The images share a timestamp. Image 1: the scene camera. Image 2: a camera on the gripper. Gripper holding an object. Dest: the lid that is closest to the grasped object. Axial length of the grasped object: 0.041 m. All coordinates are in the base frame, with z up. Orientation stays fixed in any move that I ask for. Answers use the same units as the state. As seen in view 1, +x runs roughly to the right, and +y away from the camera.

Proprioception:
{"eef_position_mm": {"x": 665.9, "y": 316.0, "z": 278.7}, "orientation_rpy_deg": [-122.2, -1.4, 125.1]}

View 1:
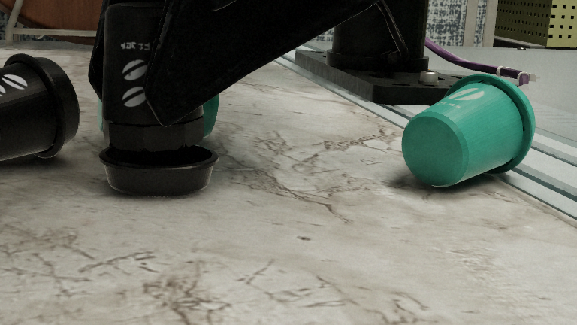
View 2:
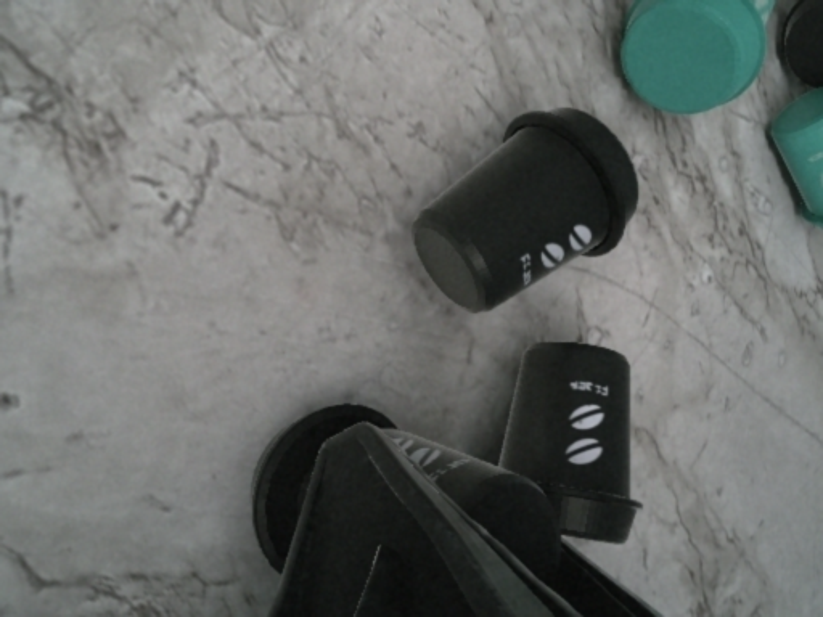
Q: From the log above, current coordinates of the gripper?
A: {"x": 665.9, "y": 316.0, "z": 278.7}
